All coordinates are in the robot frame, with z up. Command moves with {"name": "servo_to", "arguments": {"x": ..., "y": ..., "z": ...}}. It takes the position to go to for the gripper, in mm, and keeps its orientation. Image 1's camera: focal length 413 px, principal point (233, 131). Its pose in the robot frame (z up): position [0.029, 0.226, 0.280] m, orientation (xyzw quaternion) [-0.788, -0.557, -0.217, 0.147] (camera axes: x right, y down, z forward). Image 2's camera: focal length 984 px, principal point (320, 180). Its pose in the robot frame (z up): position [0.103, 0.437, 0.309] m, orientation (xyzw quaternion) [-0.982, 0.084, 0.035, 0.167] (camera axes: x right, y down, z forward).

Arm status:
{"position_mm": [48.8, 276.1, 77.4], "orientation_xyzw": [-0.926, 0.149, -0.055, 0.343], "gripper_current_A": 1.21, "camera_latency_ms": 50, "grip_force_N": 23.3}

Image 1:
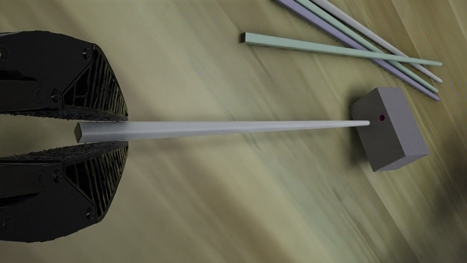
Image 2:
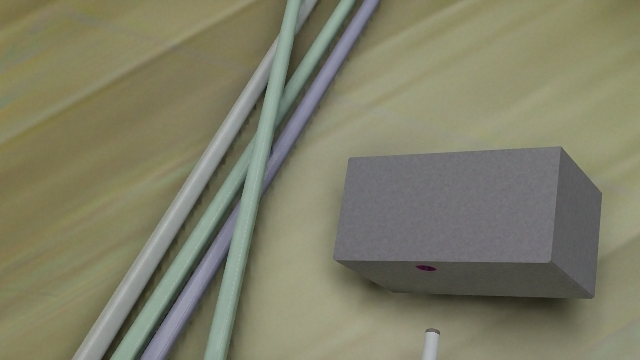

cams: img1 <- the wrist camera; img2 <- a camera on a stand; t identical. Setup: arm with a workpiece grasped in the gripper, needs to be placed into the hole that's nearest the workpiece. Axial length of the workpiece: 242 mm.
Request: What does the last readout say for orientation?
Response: [-0.926, 0.149, -0.055, 0.343]

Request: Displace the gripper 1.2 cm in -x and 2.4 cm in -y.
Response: {"name": "servo_to", "arguments": {"x": 36.8, "y": 252.1, "z": 77.4}}
